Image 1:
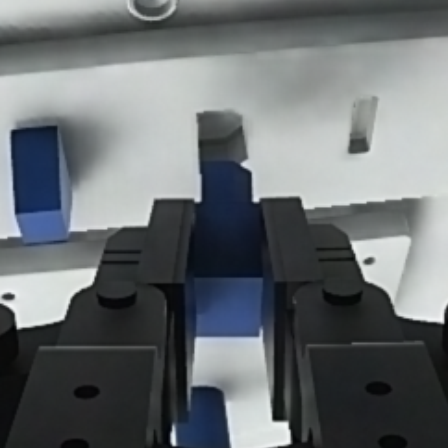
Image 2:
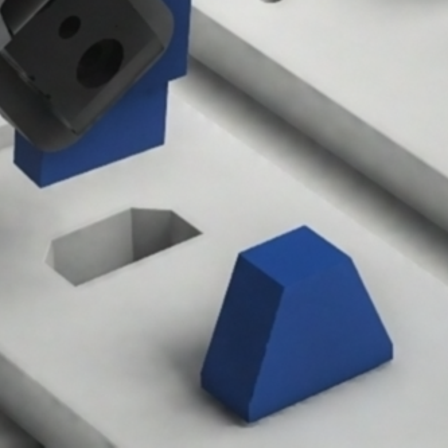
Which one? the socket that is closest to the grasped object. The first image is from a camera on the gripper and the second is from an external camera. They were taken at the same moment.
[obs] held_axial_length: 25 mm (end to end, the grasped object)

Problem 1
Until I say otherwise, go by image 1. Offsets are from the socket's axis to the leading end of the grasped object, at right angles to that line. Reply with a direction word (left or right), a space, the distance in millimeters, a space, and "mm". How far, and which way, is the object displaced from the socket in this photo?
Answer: left 1 mm

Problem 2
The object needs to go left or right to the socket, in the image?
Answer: Right

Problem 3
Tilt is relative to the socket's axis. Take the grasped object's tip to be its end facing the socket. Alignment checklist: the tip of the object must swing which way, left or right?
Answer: left

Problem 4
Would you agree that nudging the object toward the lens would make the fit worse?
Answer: Yes

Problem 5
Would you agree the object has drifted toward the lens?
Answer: Yes
